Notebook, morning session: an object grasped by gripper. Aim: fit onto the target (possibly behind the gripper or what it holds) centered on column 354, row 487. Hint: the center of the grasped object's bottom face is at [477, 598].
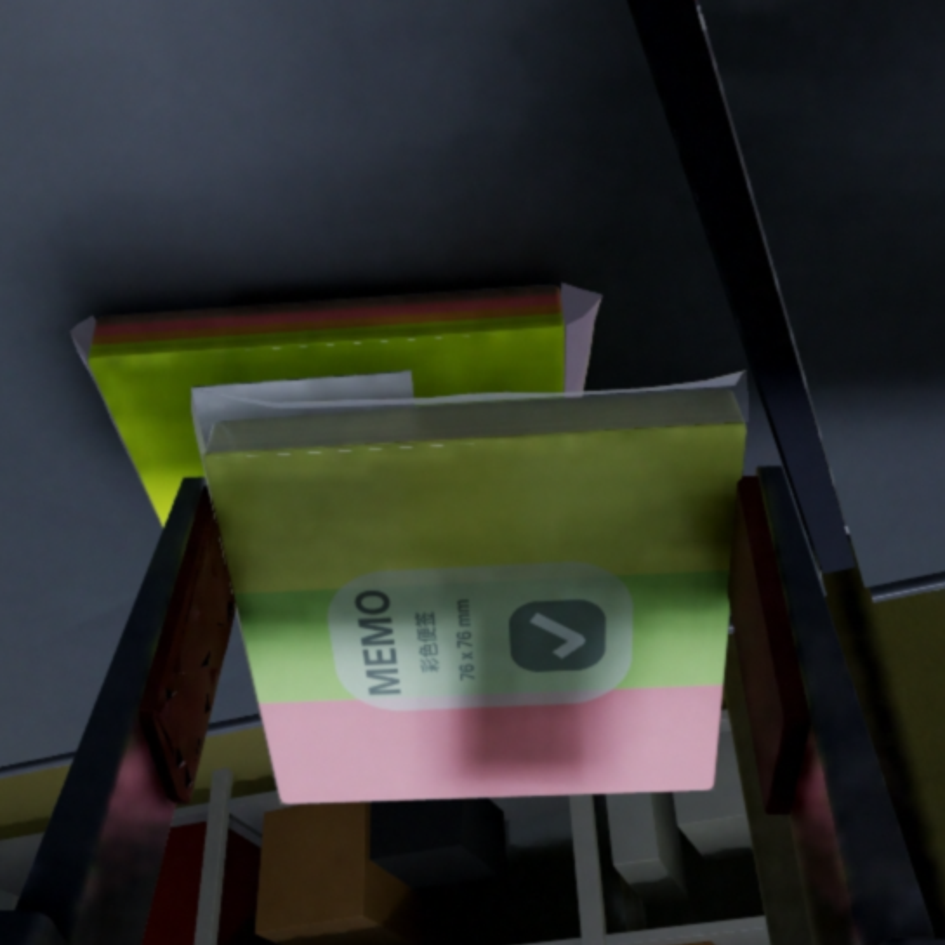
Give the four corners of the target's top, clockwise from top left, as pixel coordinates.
[78, 358], [574, 324], [568, 587], [194, 605]
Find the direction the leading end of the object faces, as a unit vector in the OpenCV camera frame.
[0.03, -0.57, 0.82]
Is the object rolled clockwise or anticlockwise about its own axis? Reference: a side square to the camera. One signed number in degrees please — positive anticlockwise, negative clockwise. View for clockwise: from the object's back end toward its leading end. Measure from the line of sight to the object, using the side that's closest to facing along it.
1.6
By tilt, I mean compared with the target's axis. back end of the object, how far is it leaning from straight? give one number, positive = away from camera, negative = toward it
-17.6°
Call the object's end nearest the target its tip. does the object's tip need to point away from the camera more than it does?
no
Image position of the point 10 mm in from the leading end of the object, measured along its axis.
[478, 639]
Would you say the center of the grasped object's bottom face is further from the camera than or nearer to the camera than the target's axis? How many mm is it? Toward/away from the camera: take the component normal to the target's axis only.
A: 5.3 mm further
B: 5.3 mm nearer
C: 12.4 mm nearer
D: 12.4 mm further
B
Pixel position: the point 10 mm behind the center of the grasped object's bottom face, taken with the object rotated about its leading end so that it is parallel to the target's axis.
[479, 651]
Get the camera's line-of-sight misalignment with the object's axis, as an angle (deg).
41.6
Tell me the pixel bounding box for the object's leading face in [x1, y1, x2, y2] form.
[193, 349, 739, 783]
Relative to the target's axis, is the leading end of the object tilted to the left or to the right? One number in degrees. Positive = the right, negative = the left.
1.4
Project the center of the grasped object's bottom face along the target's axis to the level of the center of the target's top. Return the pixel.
[472, 470]
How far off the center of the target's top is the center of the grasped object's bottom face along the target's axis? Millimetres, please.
26.8 mm
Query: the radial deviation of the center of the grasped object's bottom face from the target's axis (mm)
22.2
